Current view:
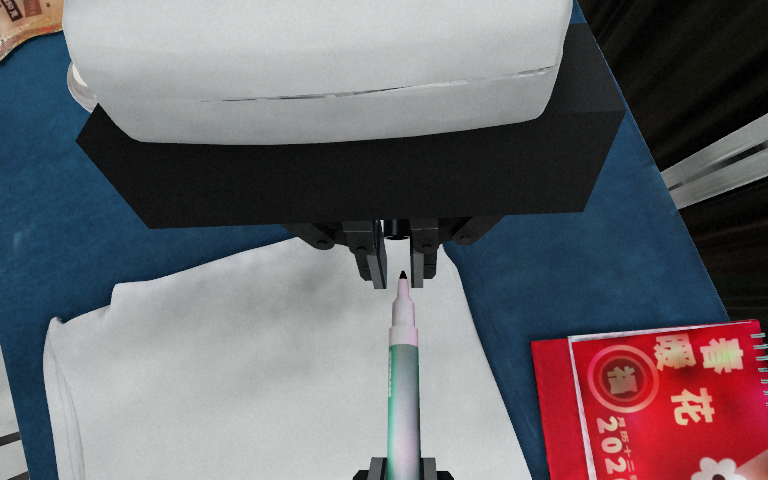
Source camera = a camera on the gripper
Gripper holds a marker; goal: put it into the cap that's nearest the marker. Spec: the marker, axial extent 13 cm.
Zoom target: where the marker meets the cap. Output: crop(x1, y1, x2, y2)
crop(330, 210, 450, 330)
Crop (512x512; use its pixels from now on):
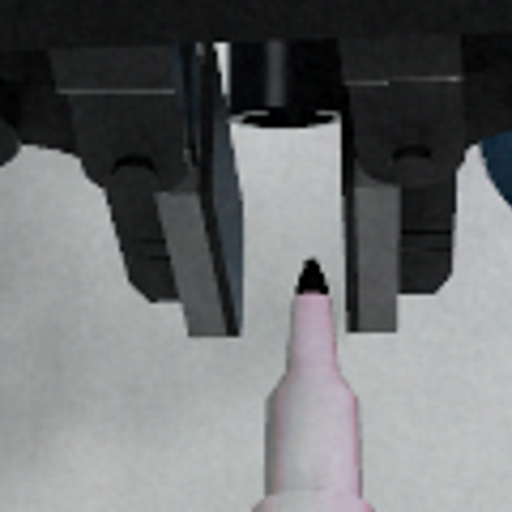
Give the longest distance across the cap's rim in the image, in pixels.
94 px
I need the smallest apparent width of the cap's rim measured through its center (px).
16 px
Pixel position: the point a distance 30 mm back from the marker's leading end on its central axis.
x=312, y=480
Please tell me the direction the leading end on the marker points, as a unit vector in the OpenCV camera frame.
[0.02, -0.84, 0.54]
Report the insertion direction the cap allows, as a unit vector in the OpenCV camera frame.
[-0.02, -0.99, 0.16]
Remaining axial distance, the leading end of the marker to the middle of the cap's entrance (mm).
19.0 mm
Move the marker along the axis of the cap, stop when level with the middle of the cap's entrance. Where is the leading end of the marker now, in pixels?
x=308, y=115
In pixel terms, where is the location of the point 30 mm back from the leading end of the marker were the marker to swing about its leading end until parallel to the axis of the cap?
x=317, y=498
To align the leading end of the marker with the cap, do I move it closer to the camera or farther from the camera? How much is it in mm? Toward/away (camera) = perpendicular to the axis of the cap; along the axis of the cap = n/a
Can't tell exactly from this view: somewhere between 5.0 mm closer and 10.0 mm farther. A closer look or another angle would help.
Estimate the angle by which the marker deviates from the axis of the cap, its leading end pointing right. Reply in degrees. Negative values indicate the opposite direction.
1
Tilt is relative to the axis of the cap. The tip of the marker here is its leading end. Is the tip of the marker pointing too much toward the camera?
No
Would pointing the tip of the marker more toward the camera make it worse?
No
